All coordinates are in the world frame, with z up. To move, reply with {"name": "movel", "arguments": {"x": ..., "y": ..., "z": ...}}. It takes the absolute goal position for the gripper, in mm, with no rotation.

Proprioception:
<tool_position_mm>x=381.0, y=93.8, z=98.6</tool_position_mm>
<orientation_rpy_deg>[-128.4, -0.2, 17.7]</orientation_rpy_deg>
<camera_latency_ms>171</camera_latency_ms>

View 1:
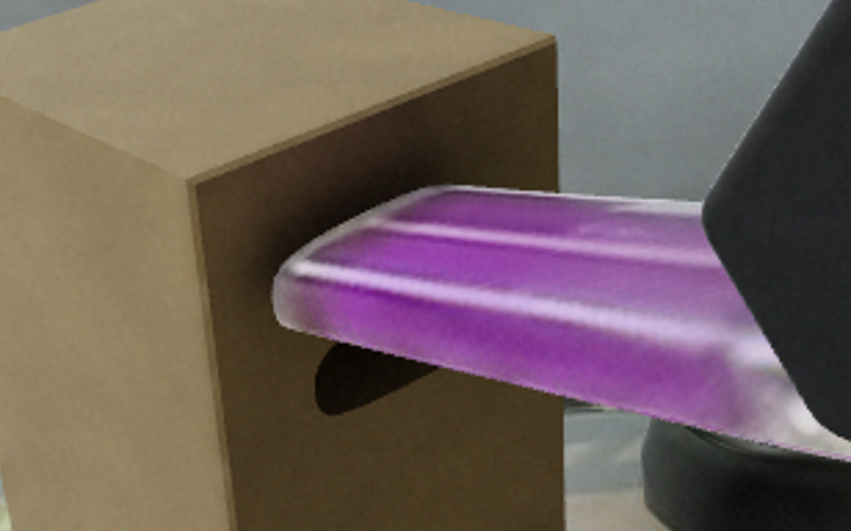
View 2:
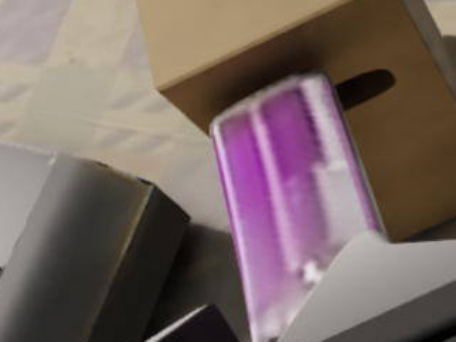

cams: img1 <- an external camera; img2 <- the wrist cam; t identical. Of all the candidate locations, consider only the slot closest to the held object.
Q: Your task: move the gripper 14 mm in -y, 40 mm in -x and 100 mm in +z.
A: {"name": "movel", "arguments": {"x": 341.0, "y": 79.8, "z": 198.6}}
